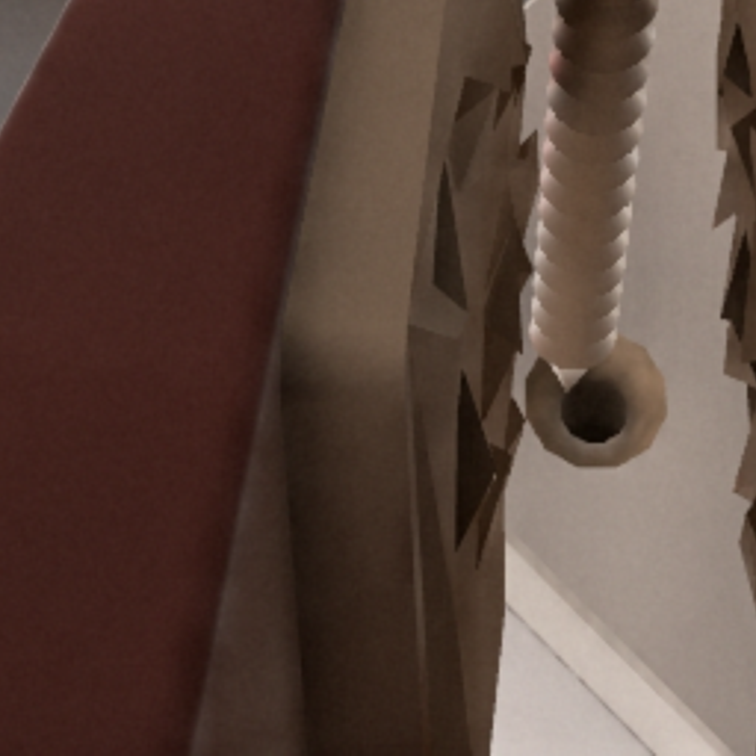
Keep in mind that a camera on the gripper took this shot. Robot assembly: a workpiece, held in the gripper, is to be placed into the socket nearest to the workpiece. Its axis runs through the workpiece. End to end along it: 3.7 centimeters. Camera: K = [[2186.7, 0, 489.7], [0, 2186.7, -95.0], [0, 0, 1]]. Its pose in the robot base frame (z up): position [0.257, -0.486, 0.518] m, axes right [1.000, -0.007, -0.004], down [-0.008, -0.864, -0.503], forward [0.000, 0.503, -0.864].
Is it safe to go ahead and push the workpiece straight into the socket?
Not yet. Tilt the workpiece's tail end 12 degrees towards the camera, pivoting on its leading end. Move the workpiece 0.0014 m right and 0.0071 m away from the camera. Then push it straight in.

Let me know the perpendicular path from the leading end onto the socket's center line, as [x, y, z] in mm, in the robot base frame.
[2.3, 6.9, 0.0]

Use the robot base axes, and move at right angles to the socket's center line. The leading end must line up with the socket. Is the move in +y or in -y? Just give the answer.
+y

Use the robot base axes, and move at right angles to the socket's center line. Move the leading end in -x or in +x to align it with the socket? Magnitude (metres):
+x, 0.0023 m

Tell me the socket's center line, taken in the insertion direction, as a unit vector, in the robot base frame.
[0.00, 0.00, -1.00]

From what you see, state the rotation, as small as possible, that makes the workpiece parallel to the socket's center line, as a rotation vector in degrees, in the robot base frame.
[12, -2, 0]

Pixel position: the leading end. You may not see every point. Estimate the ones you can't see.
(567, 392)

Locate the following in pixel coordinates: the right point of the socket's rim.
(656, 405)

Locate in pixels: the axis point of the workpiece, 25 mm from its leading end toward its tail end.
(603, 25)

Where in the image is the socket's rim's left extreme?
(534, 390)

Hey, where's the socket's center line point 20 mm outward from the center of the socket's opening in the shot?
(612, 263)

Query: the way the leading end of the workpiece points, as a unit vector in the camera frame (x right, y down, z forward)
[-0.02, 0.67, 0.74]

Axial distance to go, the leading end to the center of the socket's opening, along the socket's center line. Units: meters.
0.0227 m

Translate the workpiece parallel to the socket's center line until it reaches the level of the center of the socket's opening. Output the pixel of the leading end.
(555, 527)
